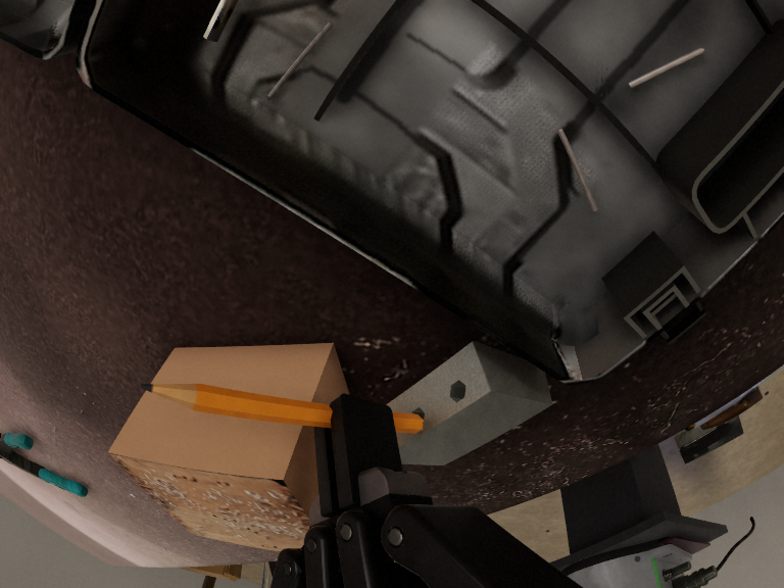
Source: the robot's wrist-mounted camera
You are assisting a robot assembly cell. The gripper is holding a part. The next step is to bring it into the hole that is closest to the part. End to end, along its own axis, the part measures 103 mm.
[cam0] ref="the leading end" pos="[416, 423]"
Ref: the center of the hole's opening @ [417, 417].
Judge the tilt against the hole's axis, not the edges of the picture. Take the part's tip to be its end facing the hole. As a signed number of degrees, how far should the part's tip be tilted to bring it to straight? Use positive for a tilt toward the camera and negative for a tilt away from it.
+4°
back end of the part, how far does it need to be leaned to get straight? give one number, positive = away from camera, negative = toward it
+4°
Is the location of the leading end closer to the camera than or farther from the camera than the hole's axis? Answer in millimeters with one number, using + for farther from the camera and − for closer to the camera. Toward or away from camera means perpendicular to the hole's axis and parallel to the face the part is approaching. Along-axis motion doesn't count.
-7.5
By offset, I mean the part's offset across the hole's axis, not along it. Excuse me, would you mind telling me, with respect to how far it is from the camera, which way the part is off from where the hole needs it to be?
Too near the camera
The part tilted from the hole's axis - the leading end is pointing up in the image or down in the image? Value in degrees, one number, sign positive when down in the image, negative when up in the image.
-3
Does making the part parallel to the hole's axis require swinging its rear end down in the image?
No
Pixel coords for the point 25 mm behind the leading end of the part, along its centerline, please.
[368, 420]
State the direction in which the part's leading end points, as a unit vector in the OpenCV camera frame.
[0.73, 0.27, 0.63]
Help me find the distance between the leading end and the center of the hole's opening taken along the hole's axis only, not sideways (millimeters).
7.1
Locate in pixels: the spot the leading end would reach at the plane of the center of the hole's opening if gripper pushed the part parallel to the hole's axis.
[429, 425]
